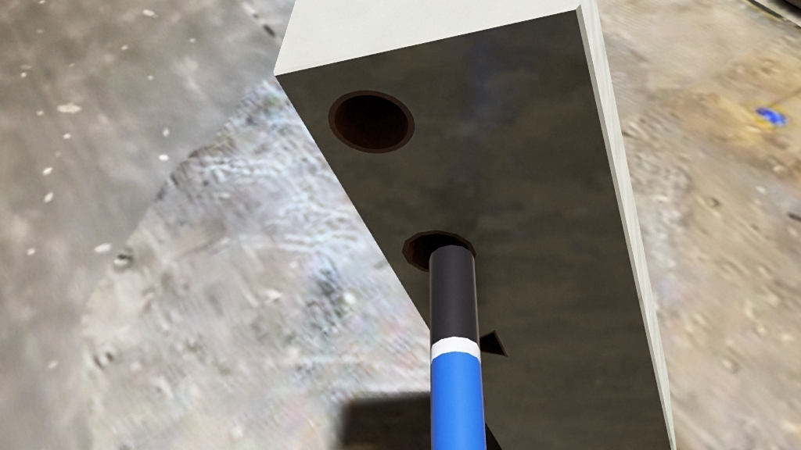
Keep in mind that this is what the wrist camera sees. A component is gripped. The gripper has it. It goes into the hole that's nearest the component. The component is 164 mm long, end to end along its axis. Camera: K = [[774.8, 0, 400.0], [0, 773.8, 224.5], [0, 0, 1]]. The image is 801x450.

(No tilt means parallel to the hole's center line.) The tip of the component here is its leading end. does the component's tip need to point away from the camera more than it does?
no

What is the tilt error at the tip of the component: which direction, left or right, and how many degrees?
Left, 5°

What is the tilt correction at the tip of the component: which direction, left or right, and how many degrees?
Right, 5°

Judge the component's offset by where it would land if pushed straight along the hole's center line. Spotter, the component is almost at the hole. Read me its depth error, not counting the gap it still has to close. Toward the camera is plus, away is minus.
+4.1 mm
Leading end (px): [451, 253]
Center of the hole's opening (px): [438, 253]
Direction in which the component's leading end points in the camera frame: [0.02, -0.72, 0.69]
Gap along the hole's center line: 2.8 mm
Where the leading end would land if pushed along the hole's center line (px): [452, 240]
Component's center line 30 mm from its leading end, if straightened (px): [437, 418]
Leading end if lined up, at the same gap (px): [437, 266]
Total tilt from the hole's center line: 8 degrees
